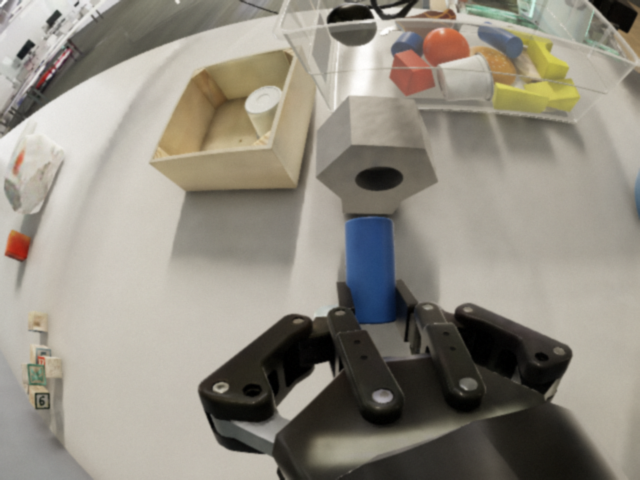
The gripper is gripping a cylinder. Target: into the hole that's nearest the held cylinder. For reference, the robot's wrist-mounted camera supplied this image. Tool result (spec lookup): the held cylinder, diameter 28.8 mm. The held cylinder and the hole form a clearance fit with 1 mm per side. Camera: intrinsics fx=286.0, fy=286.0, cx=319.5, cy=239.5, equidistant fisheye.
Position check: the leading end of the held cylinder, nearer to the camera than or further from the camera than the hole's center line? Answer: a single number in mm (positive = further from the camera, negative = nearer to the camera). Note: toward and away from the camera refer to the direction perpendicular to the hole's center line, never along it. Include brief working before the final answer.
Leading end at (368,222), hole at (379,179)
Gap along the axis ≈ 29.3 mm
Pushed straight in, it lands at (366,178)
Its miss has a component of 1.5 px nearer to the camera
Scale that way ≈ 0.79 px/mm
Offset = 1.5 / 0.79 = 1.9 mm
Answer: -1.9
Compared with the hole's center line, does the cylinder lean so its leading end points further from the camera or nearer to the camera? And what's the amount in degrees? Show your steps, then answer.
If it were straight, the cylinder would be seen about 69° from end-on
It's seen about 77° from end-on
Its rear end leans 77 - 69 = 8° further from the camera, so its leading end points nearer to the camera
Answer: nearer, 8 deg
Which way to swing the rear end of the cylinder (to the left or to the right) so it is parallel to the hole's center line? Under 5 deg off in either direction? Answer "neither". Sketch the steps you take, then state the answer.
Leading end at (368,222)
50 mm back along its center line: (371,308)
If it were straight, that would be at (371,308)
The difference has a component of 0.0 px to the left
At about 1.79 px/mm, that's 0.0 / 1.79 = 0.0 mm
Its rear end leans asin(0.0 / 50) = 0° that way
Answer: neither
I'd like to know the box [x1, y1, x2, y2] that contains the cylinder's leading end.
[344, 216, 393, 227]
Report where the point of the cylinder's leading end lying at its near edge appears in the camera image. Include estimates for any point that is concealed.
(368,216)
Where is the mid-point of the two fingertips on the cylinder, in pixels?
(368,296)
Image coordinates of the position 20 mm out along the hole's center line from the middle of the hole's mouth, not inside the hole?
(381,208)
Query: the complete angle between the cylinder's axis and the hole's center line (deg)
9 deg
